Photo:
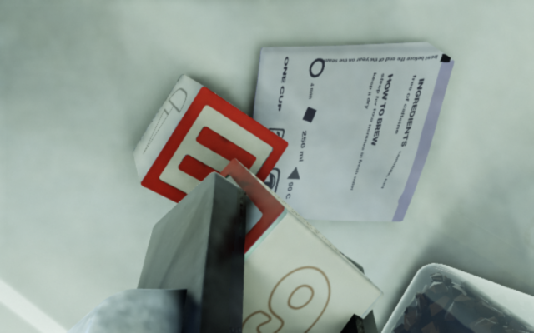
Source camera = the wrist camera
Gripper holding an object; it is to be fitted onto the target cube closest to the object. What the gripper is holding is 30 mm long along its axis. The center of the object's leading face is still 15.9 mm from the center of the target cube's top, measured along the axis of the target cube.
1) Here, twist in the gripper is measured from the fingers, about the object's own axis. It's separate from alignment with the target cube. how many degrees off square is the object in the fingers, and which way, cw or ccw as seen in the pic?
7° cw
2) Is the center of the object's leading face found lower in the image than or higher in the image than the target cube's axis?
lower
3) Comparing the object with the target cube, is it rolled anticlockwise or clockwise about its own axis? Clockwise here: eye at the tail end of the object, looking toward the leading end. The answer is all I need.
clockwise
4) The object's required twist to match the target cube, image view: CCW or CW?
CCW
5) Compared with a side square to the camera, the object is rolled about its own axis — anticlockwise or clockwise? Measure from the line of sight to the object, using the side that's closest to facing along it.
anticlockwise
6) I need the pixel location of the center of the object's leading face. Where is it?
(236,240)
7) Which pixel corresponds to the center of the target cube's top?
(218,163)
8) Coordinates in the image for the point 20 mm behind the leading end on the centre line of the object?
(264,286)
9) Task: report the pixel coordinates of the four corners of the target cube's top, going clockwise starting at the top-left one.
(203,84), (291,143), (232,231), (138,185)
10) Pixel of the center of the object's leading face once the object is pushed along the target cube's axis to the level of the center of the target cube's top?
(220,213)
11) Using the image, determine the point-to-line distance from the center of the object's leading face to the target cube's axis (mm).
15 mm
